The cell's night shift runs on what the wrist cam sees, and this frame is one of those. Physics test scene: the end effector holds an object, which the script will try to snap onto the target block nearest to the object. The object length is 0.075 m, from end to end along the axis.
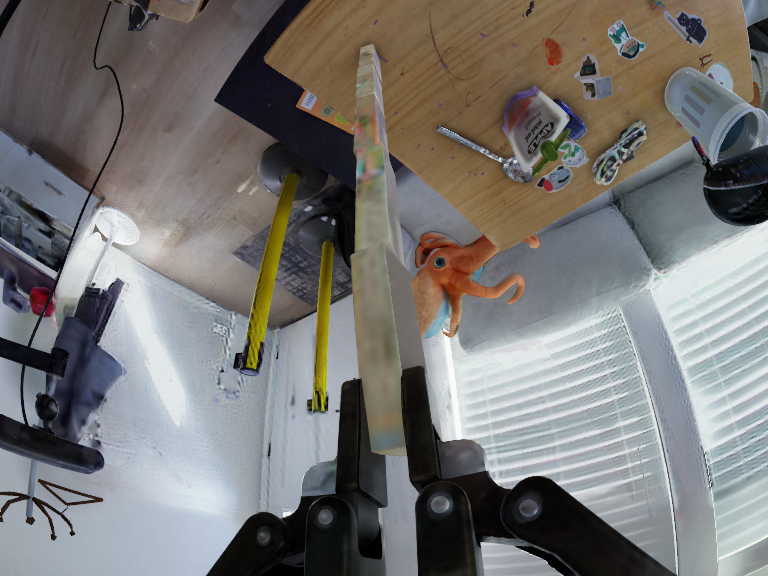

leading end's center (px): (381, 263)
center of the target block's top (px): (381, 265)
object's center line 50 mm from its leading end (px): (394, 379)
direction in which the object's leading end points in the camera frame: [-0.10, -0.82, 0.57]
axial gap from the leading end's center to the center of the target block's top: 0.9 mm
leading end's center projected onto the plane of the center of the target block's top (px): (381, 262)
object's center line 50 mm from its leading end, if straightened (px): (387, 379)
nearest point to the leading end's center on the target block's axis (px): (381, 267)
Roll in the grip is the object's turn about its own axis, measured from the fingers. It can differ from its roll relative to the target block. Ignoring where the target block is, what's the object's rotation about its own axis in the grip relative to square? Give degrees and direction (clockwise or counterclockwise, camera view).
11° counterclockwise
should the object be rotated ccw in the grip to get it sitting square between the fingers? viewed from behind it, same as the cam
no
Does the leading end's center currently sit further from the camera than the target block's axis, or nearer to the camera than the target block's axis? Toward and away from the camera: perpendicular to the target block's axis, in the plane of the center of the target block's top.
nearer
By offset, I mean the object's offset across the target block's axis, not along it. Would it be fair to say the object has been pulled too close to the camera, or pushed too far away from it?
pulled
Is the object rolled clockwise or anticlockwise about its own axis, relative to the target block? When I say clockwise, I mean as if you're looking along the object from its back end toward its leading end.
anticlockwise
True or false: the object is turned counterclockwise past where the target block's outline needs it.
True
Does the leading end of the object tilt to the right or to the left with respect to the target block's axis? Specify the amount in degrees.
left, 3 degrees
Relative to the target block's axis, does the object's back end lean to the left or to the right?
right
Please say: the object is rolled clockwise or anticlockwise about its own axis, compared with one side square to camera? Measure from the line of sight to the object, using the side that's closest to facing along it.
anticlockwise
